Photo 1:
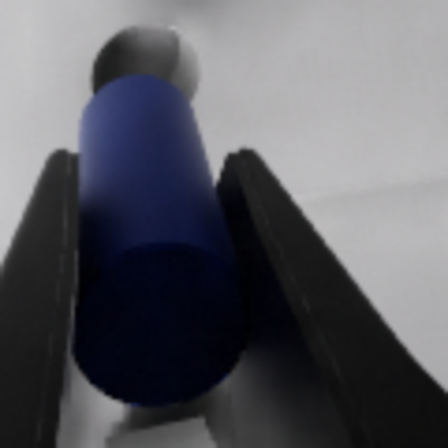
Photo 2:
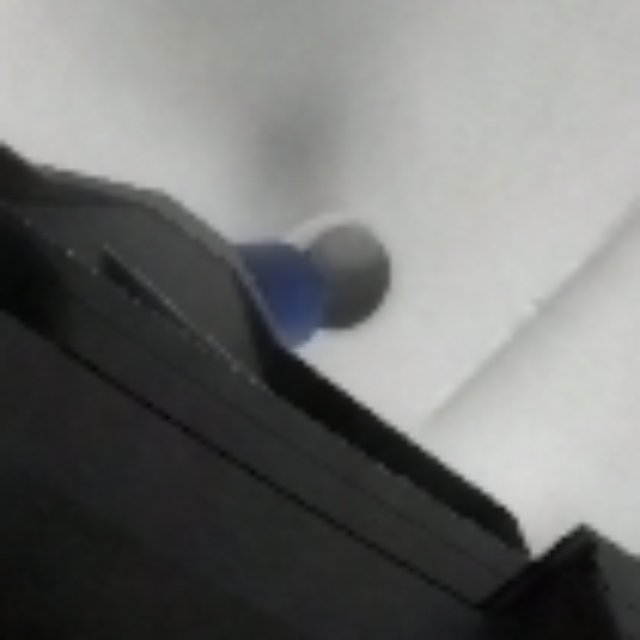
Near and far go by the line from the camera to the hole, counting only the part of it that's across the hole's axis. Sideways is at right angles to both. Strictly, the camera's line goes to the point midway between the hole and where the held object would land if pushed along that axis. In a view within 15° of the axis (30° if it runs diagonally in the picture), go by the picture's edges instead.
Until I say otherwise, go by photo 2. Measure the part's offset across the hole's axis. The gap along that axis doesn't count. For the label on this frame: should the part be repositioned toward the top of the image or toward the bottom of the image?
Top
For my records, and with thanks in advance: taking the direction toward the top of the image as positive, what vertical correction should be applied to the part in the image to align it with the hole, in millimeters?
+4.0 mm
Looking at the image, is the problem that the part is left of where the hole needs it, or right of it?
It's left of it.
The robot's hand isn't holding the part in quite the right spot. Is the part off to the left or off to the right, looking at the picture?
It's off to the left.
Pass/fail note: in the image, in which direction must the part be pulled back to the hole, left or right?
Right
